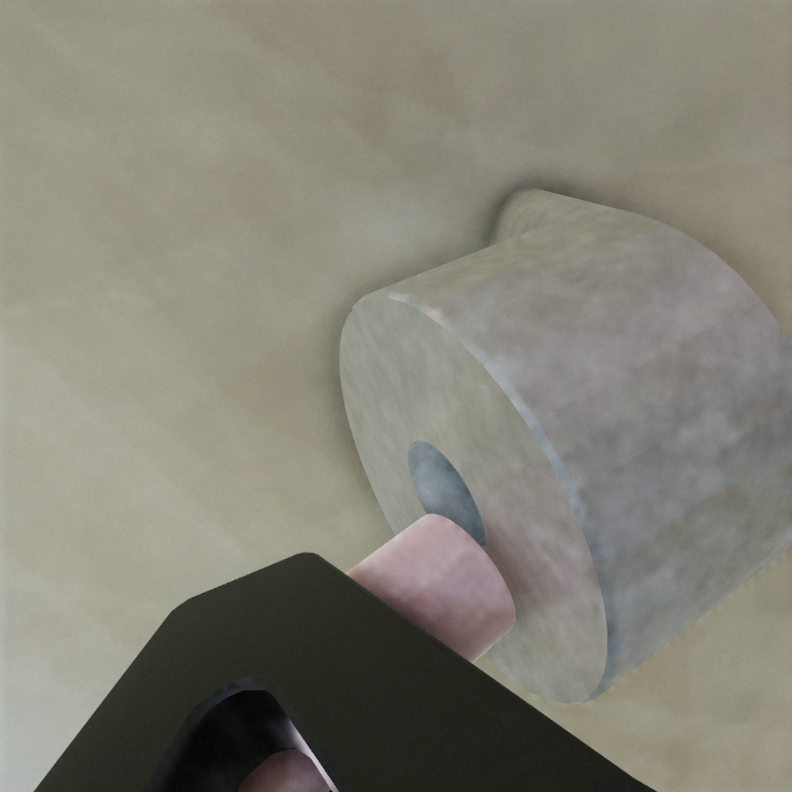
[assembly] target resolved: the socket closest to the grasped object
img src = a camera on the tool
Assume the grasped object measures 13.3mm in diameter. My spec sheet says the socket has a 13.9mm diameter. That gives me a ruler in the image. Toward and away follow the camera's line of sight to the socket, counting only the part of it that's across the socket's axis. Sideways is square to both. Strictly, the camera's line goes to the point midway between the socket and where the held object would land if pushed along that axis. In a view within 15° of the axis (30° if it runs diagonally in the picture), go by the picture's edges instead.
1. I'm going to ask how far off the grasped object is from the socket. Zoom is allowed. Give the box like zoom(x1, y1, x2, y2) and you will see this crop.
zoom(310, 290, 760, 740)
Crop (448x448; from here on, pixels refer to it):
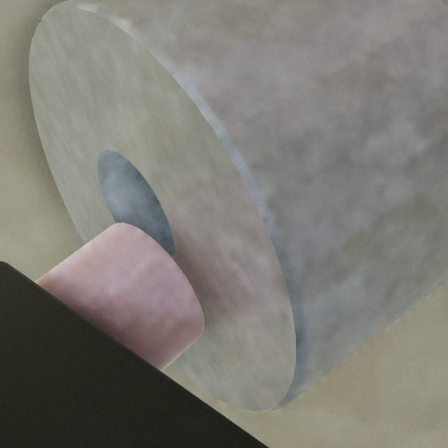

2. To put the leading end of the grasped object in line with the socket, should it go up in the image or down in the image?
up

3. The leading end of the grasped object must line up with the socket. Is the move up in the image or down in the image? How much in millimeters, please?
up, 7.0 mm

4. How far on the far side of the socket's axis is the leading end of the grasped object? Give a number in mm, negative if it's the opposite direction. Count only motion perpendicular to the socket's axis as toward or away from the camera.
-2.8

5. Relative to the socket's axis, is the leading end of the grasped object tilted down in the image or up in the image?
up

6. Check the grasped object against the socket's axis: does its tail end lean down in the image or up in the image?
down

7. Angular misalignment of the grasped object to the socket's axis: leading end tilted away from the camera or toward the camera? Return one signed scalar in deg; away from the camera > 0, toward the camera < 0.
1
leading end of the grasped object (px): [157, 277]
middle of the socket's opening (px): [133, 209]
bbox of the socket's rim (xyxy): [97, 149, 174, 269]
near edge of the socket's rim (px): [154, 193]
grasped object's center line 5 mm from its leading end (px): [118, 308]
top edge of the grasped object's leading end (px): [116, 221]
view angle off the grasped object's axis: 70 degrees
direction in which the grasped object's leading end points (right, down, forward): [0.78, -0.48, 0.40]
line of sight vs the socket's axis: 69 degrees
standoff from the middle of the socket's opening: 2.5 mm
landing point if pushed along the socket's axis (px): [177, 265]
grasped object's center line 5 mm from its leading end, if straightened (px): [115, 303]
